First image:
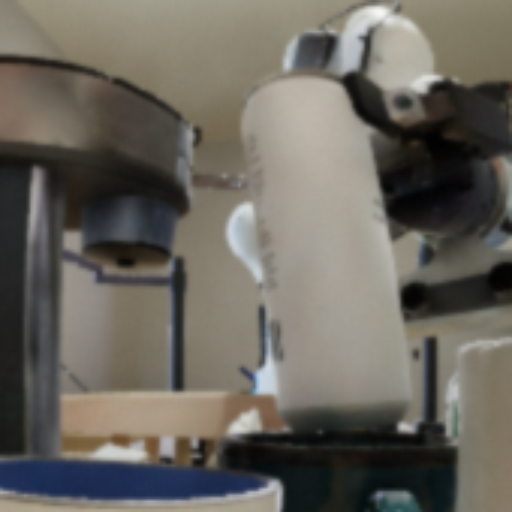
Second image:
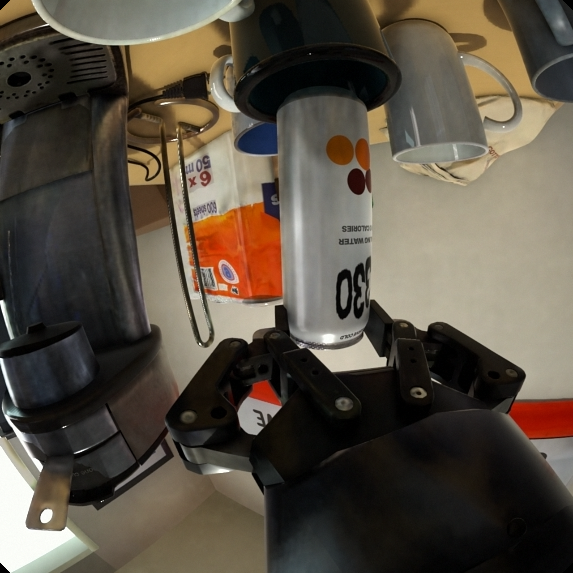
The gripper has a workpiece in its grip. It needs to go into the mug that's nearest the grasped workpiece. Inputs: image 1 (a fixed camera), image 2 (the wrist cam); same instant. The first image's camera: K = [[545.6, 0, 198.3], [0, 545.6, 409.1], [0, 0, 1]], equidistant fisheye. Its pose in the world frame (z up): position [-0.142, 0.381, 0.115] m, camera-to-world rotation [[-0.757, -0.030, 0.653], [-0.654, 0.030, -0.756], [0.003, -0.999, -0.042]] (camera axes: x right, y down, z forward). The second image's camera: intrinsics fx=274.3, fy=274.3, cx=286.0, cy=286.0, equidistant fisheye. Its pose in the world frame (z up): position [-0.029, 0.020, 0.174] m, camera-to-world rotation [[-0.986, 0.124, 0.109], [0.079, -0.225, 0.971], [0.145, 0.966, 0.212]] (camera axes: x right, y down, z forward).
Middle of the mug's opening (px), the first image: (344, 438)
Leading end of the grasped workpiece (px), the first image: (346, 427)
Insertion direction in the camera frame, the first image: [0.00, 1.00, 0.04]
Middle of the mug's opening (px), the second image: (318, 95)
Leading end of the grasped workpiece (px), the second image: (321, 101)
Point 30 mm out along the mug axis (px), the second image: (327, 138)
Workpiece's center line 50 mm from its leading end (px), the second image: (326, 178)
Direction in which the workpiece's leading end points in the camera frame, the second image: [-0.05, -0.97, -0.23]
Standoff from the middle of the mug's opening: 4.6 mm
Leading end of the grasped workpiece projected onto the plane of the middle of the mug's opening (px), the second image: (319, 95)
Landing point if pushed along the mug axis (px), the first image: (346, 438)
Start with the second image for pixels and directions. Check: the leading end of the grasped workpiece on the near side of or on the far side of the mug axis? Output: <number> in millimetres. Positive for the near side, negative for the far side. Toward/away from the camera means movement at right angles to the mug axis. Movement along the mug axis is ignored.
0.2
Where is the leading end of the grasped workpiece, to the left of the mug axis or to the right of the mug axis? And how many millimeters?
Right, 0.7 mm
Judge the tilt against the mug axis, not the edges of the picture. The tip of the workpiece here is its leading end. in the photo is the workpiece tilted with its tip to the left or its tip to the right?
right
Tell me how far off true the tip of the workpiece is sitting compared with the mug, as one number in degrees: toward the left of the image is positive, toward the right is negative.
-5.7°
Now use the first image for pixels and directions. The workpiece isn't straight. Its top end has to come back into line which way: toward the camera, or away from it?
toward
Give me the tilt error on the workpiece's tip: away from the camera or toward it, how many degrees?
Toward the camera, 2.0°
